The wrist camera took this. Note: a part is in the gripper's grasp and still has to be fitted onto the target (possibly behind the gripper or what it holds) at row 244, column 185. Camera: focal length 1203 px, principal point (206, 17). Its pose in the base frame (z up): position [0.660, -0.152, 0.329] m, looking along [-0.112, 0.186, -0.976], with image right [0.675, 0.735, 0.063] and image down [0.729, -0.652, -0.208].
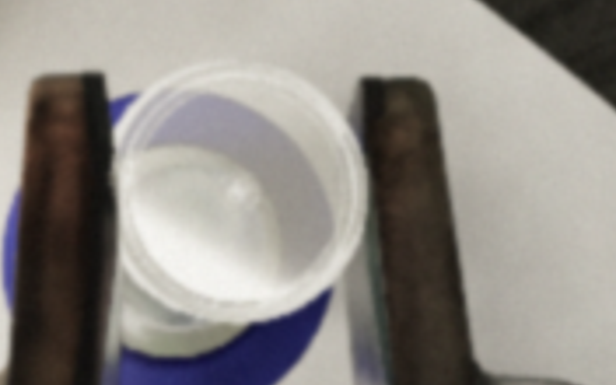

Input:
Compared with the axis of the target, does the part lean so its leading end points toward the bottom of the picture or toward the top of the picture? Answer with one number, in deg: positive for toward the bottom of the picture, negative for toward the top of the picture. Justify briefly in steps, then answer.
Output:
Leading end at (227, 188)
30 mm back along its center line: (237, 190)
If it were straight, that would be at (256, 163)
The difference has a component of 26.6 px toward the bottom of the picture
At about 12.17 px/mm, that's 26.6 / 12.17 = 2.2 mm
Its tail end leans asin(2.2 / 30) = 4° that way, so its leading end points toward the top of the picture
So: -4
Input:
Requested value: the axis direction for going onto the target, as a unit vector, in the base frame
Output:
[0.00, 0.00, -1.00]
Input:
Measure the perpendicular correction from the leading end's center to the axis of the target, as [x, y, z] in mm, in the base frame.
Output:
[1.4, -7.1, 0.0]
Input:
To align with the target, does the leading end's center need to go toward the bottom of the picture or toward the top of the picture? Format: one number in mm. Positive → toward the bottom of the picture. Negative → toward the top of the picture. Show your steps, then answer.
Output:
Leading end at (227, 188), target at (185, 244)
Gap along the axis ≈ 3.1 mm
Pushed straight on, it lands at (225, 190)
Its miss has a component of 54.1 px toward the top of the picture
Scale that way ≈ 9.29 px/mm
Offset = 54.1 / 9.29 = 5.8 mm
So: 5.8
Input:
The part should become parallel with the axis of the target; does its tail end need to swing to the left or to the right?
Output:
right
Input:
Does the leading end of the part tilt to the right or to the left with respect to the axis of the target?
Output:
right
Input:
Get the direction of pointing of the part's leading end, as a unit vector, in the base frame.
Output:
[-0.02, 0.09, -1.00]
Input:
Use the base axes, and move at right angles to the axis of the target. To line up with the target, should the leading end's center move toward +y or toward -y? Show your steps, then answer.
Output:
Move to the right ≈ -4.3 mm, along [0.68, 0.74, 0.00]
Move toward the bottom of the picture ≈ 5.8 mm, along [0.74, -0.68, 0.00]
y: -4.3 × 0.74 + 5.8 × -0.68 = -7.1 mm
So: -y
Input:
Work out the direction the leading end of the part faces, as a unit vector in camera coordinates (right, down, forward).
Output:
[-0.01, 0.14, 0.99]
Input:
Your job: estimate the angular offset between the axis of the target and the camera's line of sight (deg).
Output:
3°
